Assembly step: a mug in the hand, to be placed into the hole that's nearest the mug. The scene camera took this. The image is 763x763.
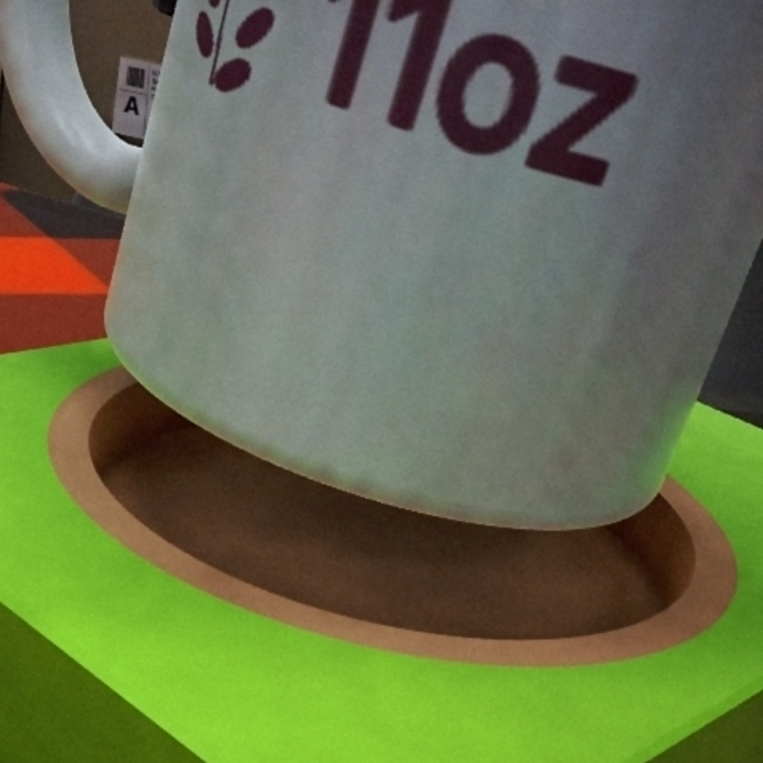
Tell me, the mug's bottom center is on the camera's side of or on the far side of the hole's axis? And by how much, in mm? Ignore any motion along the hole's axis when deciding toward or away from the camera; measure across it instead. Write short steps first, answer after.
Bottom at (376, 402), hole at (389, 475)
Gap along the axis ≈ 6.1 mm
Pushed straight in, it lands at (368, 440)
Its miss has a component of 30.2 px away from the camera
Scale that way ≈ 2.67 px/mm
Offset = 30.2 / 2.67 = 11.3 mm
Final answer: 11.3 mm to the far side
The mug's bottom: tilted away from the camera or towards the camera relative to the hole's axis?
towards
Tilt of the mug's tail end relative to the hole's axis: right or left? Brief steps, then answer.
Bottom at (376, 402)
50 mm back along its center line: (487, 56)
If it were straight, that would be at (452, 50)
The difference has a component of 36.2 px right
At about 7.65 px/mm, that's 36.2 / 7.65 = 4.7 mm
Its tail end leans asin(4.7 / 50) = 5° that way, so its bottom points left
Final answer: right
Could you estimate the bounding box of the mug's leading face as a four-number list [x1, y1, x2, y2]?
[105, 299, 644, 537]
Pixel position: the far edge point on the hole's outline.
(409, 376)
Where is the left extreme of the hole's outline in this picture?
(94, 411)
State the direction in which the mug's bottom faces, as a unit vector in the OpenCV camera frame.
[-0.26, 0.88, 0.40]
